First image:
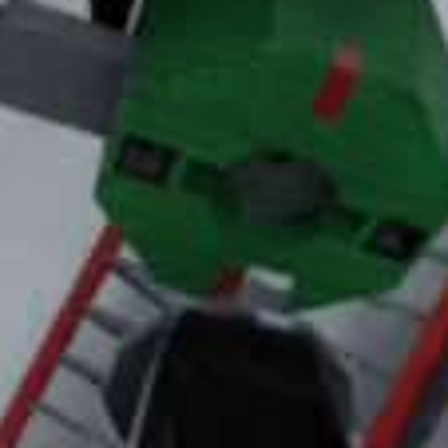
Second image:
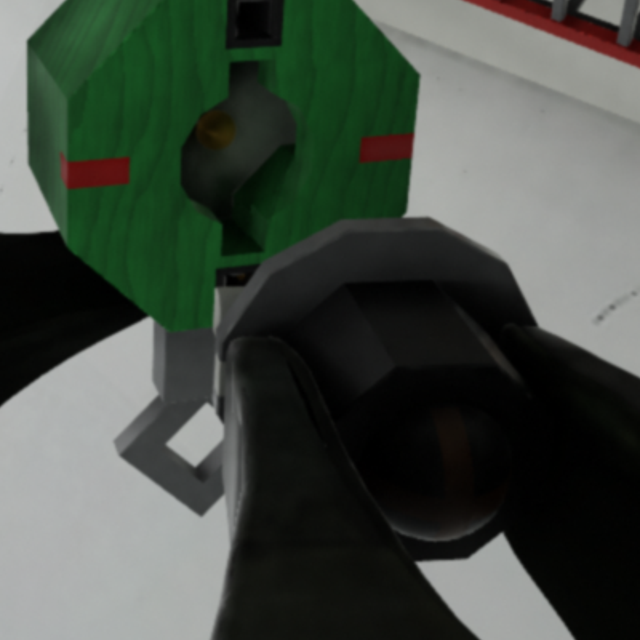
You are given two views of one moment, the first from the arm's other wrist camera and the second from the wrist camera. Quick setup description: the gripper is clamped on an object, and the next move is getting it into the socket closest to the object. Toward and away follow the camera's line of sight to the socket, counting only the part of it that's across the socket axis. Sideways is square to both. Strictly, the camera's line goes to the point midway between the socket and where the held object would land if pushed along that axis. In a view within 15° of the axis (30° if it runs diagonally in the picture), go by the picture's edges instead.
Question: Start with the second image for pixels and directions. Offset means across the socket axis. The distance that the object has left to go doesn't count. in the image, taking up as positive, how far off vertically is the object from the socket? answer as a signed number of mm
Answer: -5.8 mm
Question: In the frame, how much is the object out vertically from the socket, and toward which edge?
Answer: 5.8 mm, toward the bottom edge
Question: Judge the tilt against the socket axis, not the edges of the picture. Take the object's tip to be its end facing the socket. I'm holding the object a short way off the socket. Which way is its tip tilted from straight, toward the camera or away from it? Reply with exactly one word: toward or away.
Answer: away
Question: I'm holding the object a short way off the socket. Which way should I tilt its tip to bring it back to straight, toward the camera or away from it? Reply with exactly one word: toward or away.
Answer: toward
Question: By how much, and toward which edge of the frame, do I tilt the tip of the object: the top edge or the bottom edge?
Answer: 9° toward the bottom edge
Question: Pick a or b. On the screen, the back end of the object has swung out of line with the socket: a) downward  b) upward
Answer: a
